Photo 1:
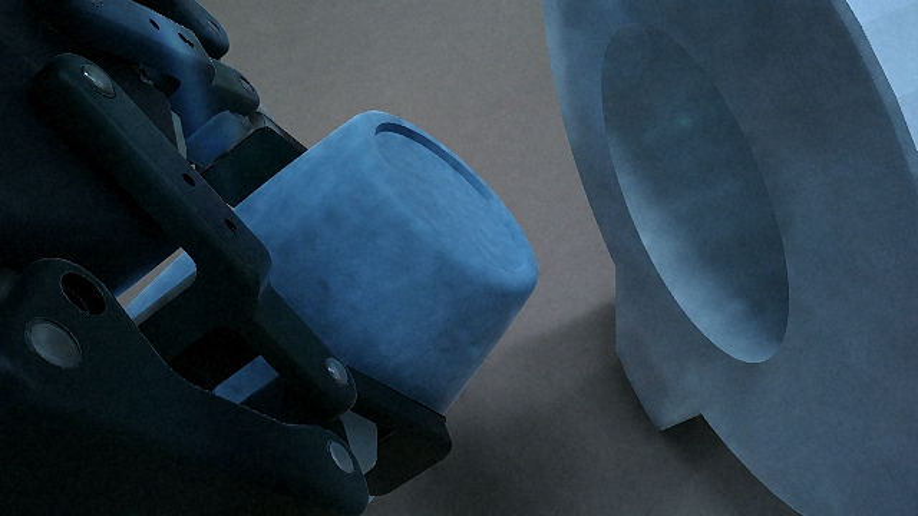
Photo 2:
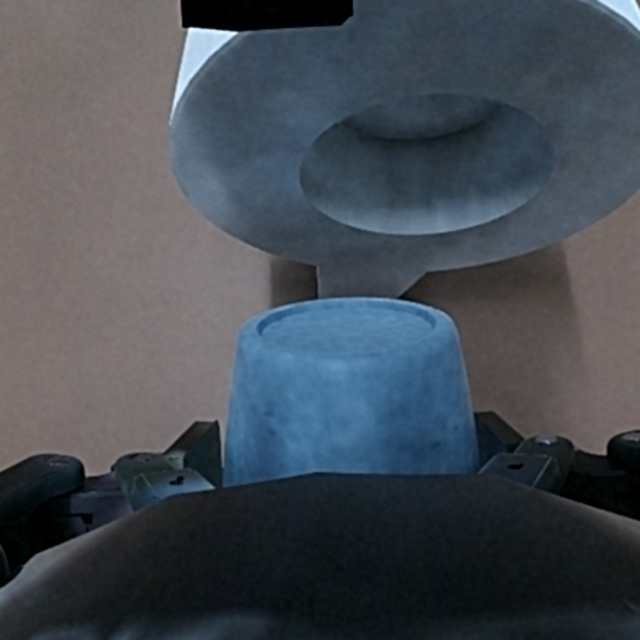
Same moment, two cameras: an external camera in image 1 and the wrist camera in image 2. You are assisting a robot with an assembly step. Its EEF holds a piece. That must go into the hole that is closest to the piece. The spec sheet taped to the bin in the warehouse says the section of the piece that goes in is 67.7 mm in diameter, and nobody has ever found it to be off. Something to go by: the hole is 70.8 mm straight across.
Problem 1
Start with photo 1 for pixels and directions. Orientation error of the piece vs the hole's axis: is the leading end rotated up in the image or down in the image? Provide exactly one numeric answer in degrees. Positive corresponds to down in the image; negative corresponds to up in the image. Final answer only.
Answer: -22

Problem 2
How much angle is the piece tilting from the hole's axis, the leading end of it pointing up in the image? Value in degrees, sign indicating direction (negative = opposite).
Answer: 22

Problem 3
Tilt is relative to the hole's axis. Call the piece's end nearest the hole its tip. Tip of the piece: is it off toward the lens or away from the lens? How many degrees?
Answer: Toward the lens, 26°

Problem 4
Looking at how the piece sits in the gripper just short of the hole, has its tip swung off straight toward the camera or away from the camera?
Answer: Its tip has swung 26° toward the camera.

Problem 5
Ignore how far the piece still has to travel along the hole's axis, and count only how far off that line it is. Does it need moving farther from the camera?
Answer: No.

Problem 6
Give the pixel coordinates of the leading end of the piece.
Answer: x=454, y=194

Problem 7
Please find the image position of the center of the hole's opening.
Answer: x=680, y=197

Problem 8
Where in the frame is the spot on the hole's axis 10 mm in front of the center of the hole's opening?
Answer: x=634, y=215

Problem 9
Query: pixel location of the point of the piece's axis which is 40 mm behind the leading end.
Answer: x=341, y=311

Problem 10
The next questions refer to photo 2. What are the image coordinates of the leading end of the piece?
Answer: x=346, y=321

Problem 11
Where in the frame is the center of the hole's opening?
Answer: x=428, y=177

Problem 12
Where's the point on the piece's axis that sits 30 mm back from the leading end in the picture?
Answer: x=350, y=431

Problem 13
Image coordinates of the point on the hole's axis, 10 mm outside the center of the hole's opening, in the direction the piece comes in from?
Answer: x=432, y=209

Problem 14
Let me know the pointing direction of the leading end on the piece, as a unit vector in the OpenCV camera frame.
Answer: [-0.04, -0.99, -0.16]

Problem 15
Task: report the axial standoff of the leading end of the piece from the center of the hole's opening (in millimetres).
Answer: 40.4 mm

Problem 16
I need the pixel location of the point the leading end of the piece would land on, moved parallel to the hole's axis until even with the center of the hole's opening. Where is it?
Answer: x=342, y=179

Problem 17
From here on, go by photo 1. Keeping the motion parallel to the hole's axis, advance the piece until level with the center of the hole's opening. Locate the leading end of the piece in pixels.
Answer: x=625, y=127
